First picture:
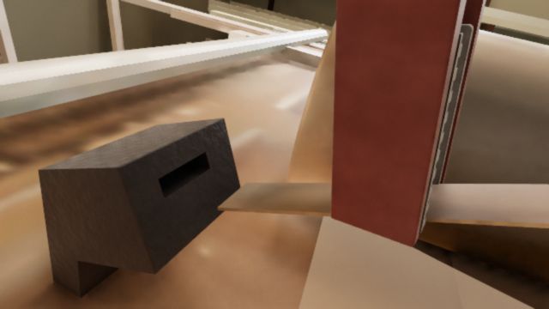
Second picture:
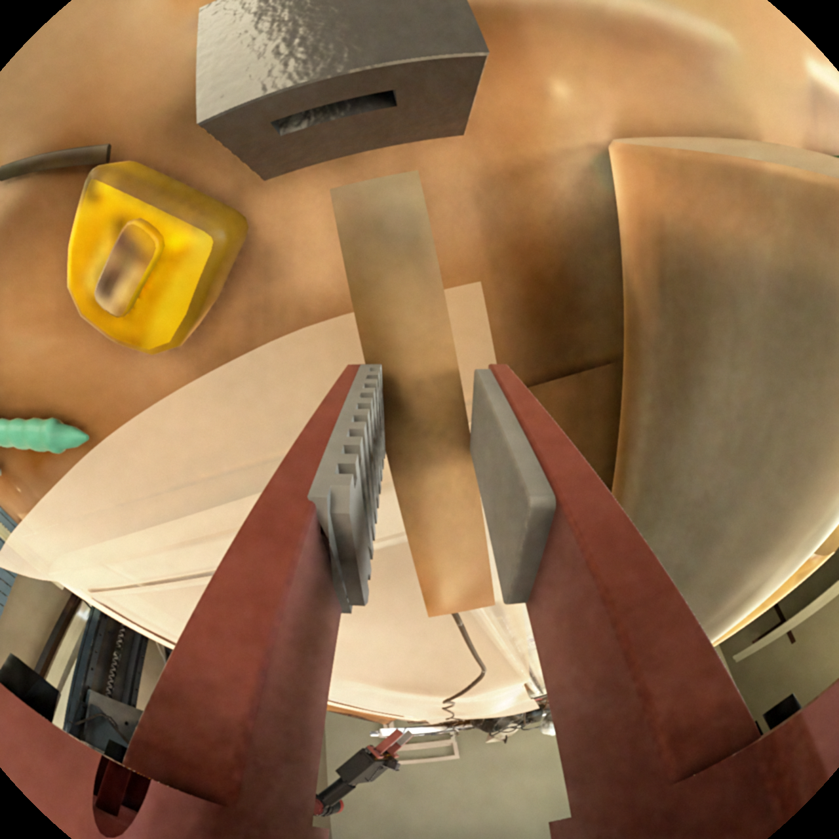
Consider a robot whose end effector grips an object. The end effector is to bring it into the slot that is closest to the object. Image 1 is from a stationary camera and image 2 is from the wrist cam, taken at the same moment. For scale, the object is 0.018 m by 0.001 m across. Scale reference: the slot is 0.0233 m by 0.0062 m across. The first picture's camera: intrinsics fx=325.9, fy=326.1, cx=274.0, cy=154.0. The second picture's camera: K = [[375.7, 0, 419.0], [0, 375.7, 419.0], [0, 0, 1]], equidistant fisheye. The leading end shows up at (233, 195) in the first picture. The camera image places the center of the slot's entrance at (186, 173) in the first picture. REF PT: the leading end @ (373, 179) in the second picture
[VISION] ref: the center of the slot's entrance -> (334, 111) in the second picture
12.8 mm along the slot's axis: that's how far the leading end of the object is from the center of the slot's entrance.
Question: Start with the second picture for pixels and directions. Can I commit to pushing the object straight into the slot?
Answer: No. Move the object 4.7 mm left and 9.5 mm toward the camera. Then push it straight in.
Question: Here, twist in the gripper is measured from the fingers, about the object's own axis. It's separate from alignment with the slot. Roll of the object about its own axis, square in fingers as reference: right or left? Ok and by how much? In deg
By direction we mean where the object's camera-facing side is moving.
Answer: 1 degree right
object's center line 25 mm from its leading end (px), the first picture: (305, 197)
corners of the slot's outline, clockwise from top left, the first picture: (158, 179), (205, 151), (210, 168), (164, 198)
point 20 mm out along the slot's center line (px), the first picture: (239, 172)
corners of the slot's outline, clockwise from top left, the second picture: (269, 122), (395, 89), (397, 106), (280, 135)
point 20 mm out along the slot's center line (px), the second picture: (352, 200)
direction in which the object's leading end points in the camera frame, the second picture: [-0.20, -0.95, -0.25]
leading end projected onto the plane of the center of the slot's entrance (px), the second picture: (362, 128)
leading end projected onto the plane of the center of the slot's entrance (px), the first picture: (202, 194)
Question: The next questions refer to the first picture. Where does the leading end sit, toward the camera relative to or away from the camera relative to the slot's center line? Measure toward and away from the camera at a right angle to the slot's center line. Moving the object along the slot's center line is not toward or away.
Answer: away
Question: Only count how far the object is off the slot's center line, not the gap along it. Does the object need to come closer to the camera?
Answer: Yes.
